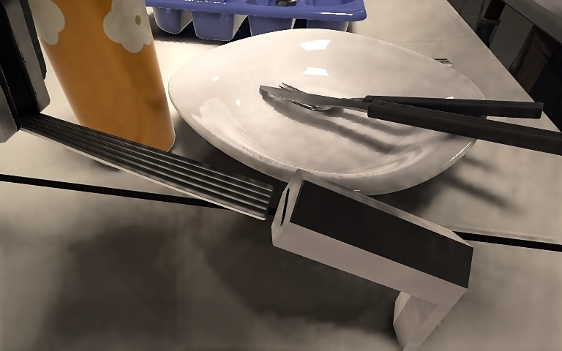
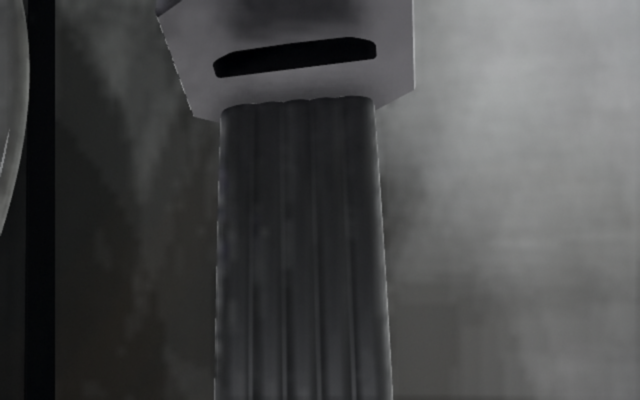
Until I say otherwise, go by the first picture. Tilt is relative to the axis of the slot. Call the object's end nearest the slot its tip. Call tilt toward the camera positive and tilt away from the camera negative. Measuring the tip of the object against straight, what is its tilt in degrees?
+6°
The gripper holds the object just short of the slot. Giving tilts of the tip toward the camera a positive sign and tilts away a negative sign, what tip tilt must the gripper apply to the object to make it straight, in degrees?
-6°
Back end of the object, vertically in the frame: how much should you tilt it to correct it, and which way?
3°, up
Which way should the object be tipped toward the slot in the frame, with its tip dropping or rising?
dropping
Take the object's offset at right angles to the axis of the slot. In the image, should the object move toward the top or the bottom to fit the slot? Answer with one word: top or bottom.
top
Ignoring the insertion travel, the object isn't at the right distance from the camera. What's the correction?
Bring it closer to the camera.
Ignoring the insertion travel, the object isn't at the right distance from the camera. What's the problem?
It's too far from the camera.
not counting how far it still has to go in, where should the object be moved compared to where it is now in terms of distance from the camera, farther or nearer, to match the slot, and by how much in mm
nearer, 1.2 mm
